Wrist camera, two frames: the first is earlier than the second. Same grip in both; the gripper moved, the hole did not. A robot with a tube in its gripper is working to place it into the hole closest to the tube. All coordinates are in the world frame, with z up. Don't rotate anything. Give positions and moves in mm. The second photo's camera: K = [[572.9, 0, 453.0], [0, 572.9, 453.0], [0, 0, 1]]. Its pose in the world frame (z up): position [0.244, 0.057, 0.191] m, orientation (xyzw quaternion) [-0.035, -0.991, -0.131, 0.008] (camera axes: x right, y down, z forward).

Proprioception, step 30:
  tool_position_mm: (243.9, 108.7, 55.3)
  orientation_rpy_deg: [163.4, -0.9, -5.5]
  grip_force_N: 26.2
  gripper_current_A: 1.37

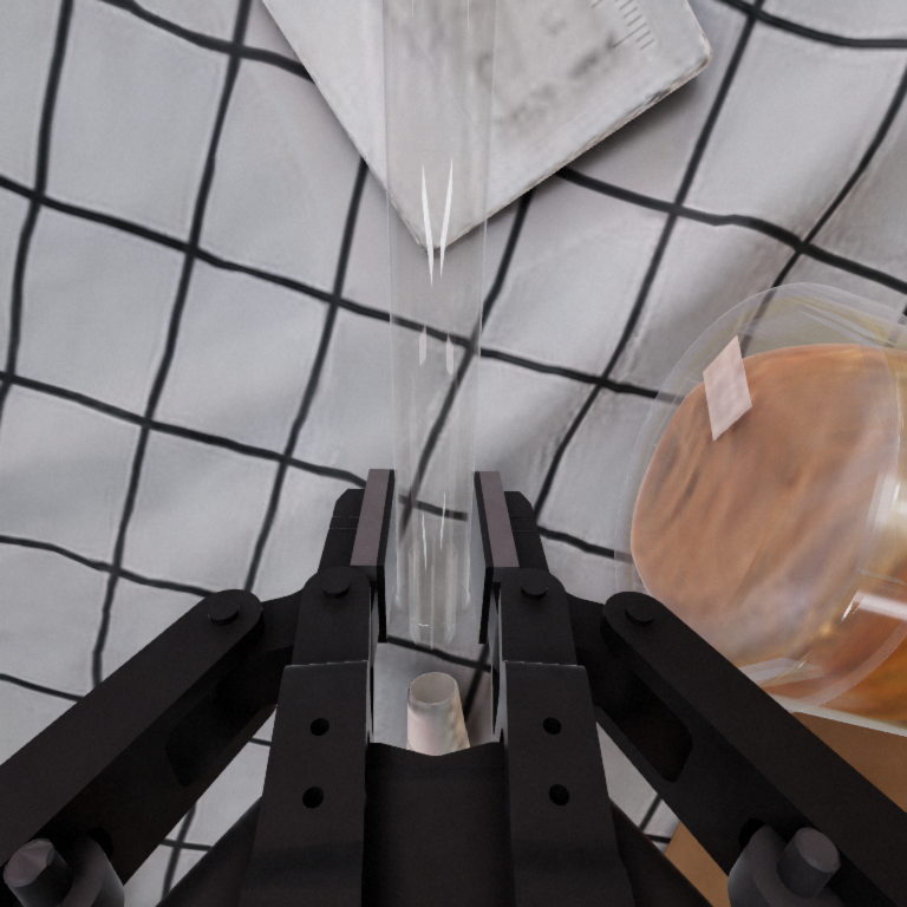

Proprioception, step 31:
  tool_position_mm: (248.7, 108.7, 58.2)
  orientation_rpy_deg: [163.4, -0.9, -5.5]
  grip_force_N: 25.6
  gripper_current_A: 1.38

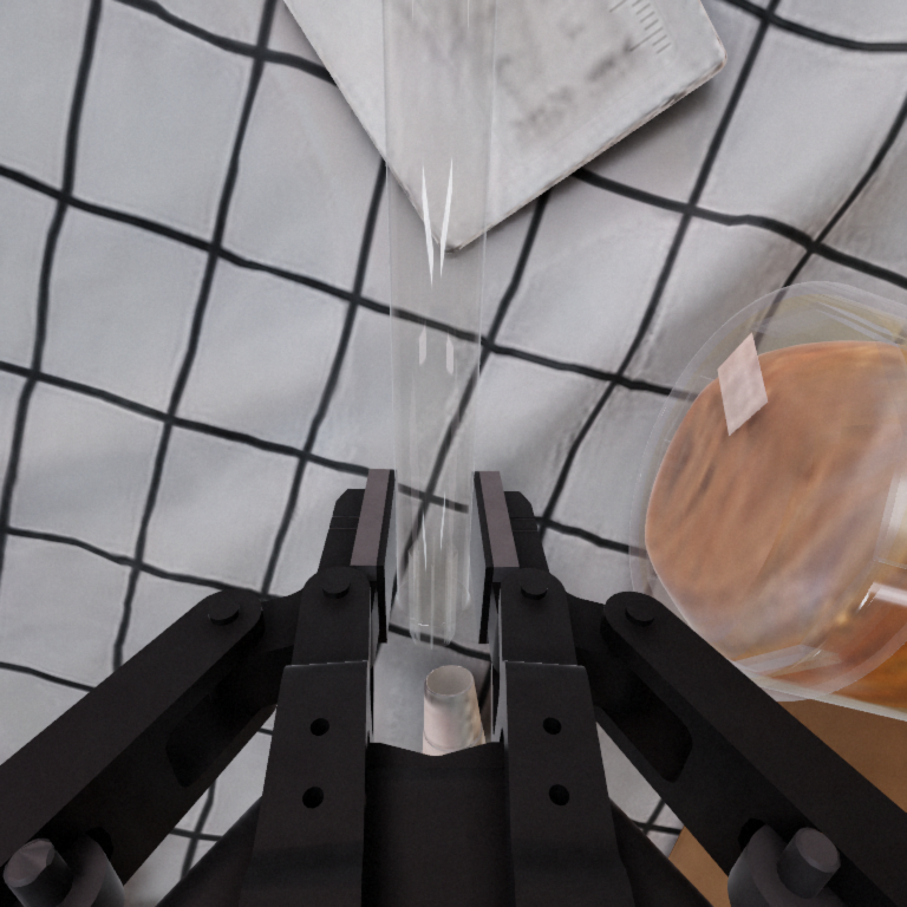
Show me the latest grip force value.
25.6 N

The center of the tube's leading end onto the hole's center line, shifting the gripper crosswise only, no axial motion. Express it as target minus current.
(-3.5, 0.0, -2.7)

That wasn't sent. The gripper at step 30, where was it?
(243.9, 108.7, 55.3)
